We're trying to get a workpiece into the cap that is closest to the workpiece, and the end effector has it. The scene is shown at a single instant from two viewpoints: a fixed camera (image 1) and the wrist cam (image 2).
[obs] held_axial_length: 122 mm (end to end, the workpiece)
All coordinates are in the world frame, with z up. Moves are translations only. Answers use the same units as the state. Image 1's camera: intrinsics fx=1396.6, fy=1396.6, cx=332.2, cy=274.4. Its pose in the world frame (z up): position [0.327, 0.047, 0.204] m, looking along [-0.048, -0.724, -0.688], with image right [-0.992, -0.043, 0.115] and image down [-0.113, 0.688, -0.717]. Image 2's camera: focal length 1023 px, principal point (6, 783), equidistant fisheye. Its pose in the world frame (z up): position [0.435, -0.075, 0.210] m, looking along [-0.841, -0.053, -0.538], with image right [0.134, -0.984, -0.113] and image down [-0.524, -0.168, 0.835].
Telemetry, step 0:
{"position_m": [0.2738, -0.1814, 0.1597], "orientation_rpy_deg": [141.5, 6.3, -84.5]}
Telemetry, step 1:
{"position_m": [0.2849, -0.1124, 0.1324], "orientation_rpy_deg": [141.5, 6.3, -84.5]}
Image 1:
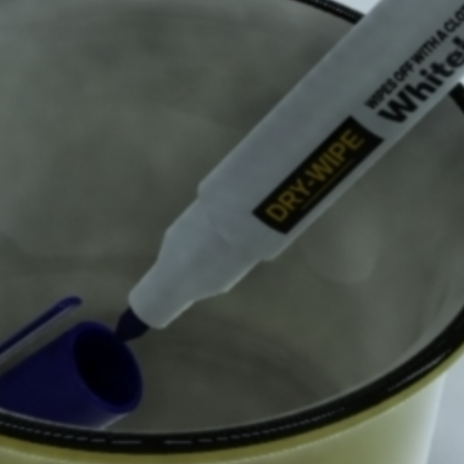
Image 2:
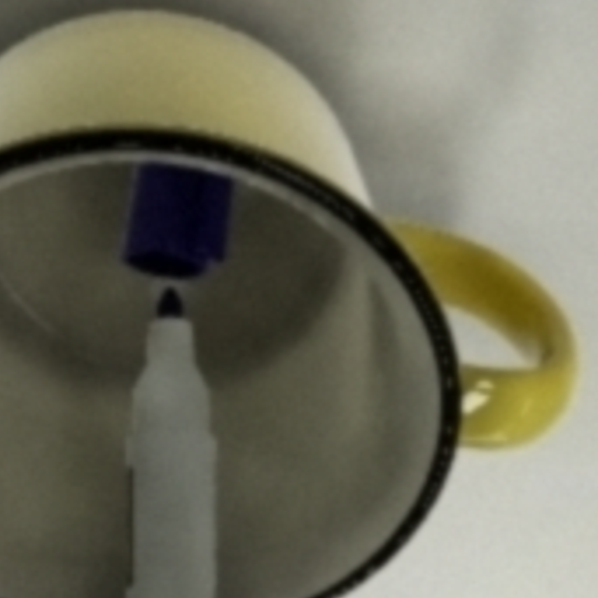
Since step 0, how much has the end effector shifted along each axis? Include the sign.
[0.0111, 0.0690, -0.0273]
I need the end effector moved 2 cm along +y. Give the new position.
[0.2849, -0.0924, 0.1324]
